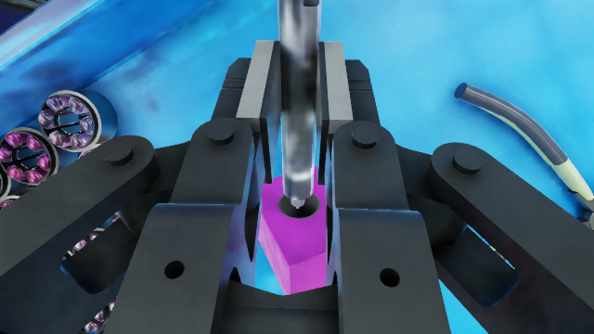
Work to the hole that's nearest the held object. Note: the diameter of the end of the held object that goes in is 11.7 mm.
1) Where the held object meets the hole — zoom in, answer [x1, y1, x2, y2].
[230, 150, 390, 310]
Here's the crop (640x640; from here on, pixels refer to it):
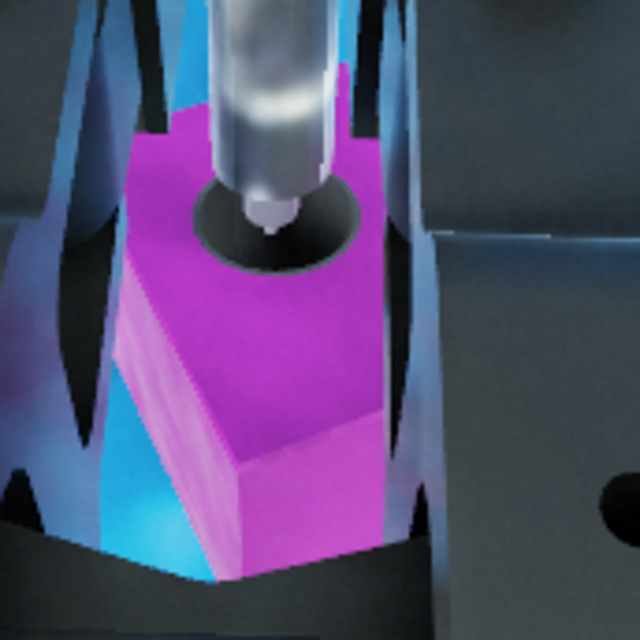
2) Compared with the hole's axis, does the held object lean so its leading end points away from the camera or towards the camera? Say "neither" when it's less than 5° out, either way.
neither
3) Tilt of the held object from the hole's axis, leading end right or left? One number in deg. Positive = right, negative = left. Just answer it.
-1
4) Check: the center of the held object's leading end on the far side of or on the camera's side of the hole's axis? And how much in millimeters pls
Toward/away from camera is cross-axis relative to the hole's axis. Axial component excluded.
8 mm to the camera's side
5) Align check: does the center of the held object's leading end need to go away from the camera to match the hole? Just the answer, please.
Yes
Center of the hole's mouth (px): (276,214)
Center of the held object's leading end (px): (271,232)
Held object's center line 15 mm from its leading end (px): (272,121)
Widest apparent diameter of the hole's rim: 156 px
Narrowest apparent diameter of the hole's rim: 109 px
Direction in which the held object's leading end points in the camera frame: [0.00, 0.78, 0.63]
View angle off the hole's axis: 46°
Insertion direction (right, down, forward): [0.01, 0.79, 0.61]
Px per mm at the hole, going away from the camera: 6.4
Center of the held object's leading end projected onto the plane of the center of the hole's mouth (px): (271,266)
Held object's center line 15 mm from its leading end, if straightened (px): (269,119)
